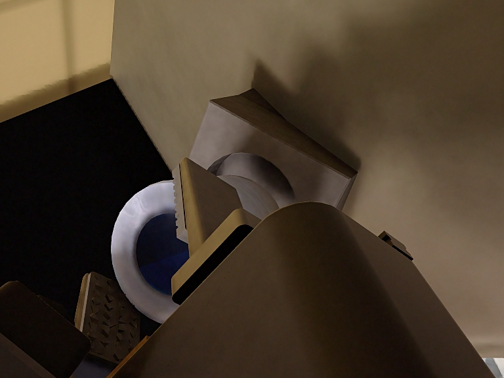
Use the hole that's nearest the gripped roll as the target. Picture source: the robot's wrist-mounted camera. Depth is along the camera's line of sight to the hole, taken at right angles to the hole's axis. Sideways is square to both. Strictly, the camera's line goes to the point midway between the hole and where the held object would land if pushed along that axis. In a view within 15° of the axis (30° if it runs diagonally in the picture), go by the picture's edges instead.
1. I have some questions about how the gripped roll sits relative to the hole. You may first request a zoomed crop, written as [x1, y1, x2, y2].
[130, 100, 360, 330]
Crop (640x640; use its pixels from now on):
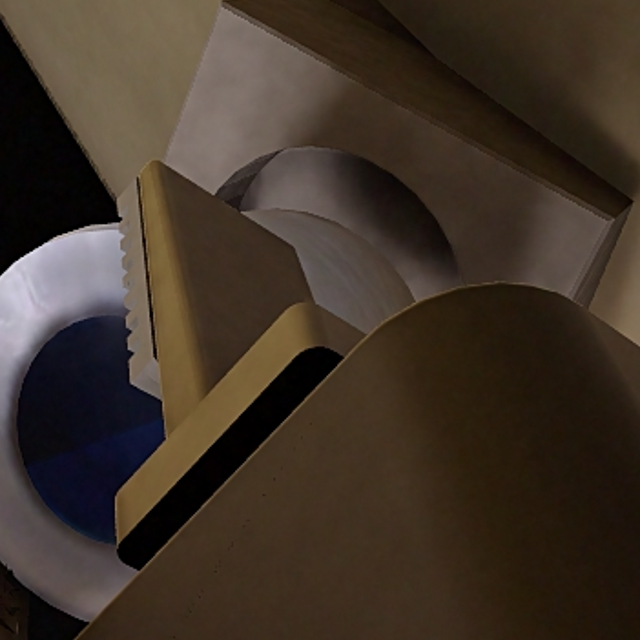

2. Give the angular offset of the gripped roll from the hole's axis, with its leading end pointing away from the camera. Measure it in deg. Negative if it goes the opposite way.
9

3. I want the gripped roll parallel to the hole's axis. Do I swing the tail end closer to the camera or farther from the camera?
Farther

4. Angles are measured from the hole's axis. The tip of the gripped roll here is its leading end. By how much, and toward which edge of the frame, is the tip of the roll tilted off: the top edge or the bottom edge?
7° toward the bottom edge

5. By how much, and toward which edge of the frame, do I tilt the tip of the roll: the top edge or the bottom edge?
7° toward the top edge

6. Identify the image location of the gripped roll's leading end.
(277,374)

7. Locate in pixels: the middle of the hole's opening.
(321,297)

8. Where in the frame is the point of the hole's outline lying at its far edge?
(218,367)

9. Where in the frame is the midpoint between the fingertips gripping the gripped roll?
(76,377)

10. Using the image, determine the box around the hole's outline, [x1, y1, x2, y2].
[190, 148, 464, 440]

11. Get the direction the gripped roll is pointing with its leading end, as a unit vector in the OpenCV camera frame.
[0.37, -0.06, 0.93]

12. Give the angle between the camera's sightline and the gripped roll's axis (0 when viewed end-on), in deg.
25°

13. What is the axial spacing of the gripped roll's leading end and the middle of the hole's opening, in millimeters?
25.9 mm

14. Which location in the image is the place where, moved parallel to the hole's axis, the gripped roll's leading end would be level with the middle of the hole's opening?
(342,329)
